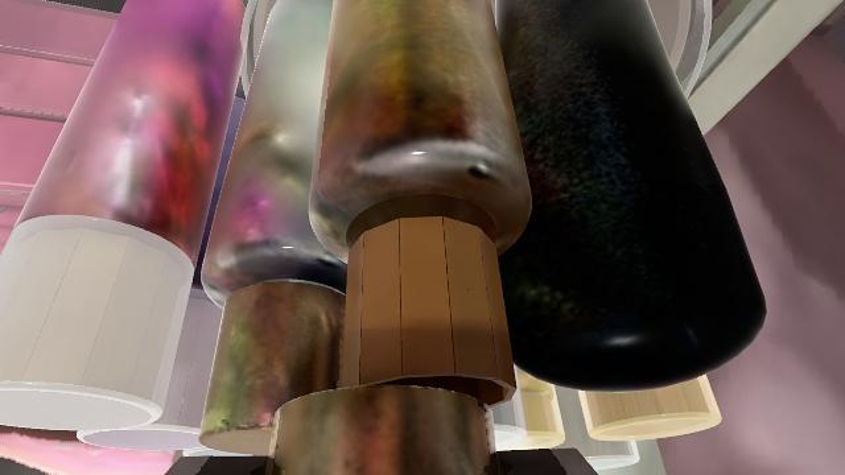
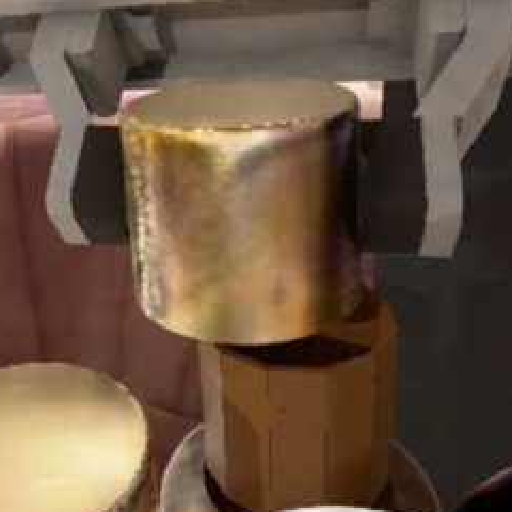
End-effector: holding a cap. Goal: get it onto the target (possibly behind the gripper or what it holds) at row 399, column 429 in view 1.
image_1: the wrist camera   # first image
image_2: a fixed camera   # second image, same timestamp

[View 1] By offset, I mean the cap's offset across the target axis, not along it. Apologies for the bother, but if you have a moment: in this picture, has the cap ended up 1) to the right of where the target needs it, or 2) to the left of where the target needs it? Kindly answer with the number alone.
2

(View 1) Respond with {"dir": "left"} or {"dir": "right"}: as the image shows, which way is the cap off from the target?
{"dir": "left"}

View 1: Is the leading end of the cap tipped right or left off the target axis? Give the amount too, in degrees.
1.2 deg right

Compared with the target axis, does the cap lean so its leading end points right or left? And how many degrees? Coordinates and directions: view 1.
1.2 deg right

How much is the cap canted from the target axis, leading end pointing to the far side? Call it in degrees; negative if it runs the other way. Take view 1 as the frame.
2.9

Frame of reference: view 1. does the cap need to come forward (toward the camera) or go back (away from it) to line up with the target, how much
back, 2.5 mm

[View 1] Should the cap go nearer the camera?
No
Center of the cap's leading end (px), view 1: (385, 418)
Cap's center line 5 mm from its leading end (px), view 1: (384, 447)
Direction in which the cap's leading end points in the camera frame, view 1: [-0.03, -0.81, 0.58]
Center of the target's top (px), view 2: (293, 312)
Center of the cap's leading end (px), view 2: (244, 285)
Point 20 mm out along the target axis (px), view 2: (294, 210)
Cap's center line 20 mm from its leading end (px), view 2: (240, 182)
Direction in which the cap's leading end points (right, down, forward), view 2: [0.10, 0.94, 0.32]
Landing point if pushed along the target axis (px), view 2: (245, 302)
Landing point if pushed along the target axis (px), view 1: (385, 398)

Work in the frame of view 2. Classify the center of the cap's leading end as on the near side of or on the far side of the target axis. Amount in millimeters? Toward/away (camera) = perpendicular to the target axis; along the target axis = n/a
2.8 mm to the far side
